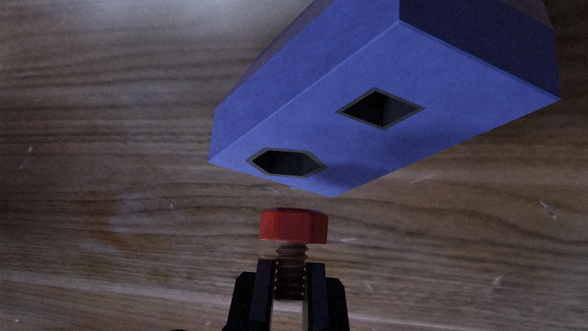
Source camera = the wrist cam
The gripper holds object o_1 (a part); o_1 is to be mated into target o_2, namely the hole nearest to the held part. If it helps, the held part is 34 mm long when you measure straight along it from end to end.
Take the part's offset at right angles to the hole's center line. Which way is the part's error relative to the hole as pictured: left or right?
Right
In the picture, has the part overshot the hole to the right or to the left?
It has overshot to the right.
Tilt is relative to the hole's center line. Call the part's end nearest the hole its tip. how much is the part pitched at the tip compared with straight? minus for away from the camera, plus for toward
+14.5°
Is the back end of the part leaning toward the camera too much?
No
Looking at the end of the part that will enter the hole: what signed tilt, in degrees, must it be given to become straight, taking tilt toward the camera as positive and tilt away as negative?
-14.5°
